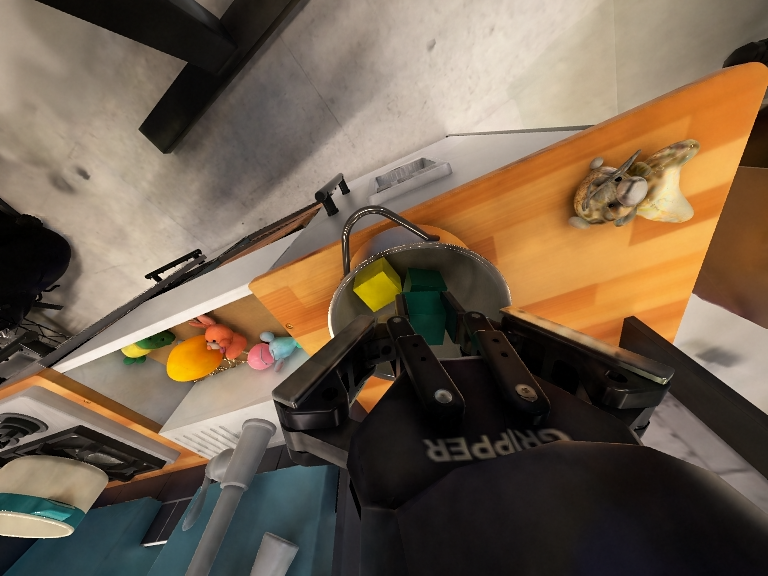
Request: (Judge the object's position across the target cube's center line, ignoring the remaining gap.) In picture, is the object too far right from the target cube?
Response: No
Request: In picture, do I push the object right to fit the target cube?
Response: Yes
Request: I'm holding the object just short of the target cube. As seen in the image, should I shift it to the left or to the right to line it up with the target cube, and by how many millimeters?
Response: To the right, 7.3 mm
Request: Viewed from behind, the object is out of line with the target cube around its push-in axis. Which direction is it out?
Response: Counterclockwise
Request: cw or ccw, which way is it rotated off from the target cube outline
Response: ccw
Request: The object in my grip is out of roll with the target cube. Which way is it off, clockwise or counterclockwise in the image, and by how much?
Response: Counterclockwise, by 9°.
